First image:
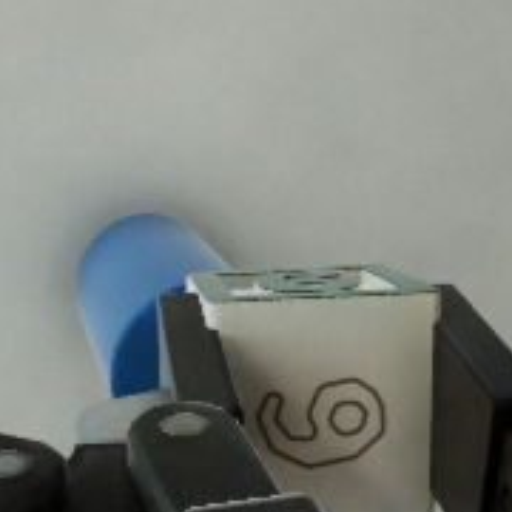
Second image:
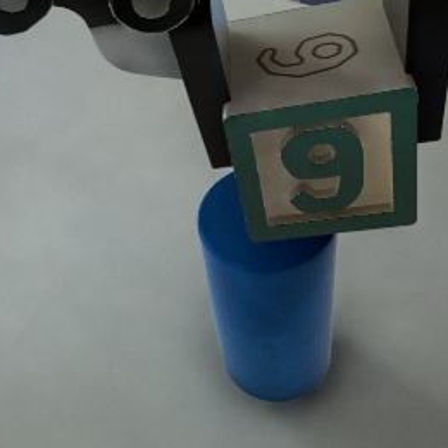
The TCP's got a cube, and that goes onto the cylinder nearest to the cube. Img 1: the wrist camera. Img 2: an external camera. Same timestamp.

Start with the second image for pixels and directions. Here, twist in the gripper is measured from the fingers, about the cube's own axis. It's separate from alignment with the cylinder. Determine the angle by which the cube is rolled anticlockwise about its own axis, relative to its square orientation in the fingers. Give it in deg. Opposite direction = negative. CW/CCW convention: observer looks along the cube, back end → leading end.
0
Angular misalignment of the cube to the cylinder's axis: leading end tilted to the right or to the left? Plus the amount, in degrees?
right, 5°
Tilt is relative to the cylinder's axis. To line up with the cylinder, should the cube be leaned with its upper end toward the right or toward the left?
Its upper end should be leaned toward the right.
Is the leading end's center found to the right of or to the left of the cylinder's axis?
right
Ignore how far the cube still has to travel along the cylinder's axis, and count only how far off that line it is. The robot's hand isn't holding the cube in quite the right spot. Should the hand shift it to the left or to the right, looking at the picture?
It should shift it to the left.
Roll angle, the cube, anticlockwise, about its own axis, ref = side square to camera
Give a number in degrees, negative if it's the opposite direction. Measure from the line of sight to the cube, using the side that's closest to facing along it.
1
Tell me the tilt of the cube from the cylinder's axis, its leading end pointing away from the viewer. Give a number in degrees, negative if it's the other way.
-6
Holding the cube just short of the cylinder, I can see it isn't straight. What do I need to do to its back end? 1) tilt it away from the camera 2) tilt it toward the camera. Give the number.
2
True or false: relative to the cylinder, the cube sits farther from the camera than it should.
True
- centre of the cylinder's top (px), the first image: (201, 373)
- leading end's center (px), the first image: (284, 365)
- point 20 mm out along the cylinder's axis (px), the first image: (229, 418)
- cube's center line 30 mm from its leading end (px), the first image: (325, 413)
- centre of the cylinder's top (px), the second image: (265, 212)
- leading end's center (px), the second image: (323, 179)
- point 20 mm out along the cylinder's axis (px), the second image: (261, 144)
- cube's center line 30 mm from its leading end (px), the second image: (308, 51)
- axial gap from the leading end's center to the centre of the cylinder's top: 6.1 mm
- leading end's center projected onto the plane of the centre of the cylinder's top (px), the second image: (322, 198)
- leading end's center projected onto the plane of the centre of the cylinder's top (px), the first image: (274, 354)
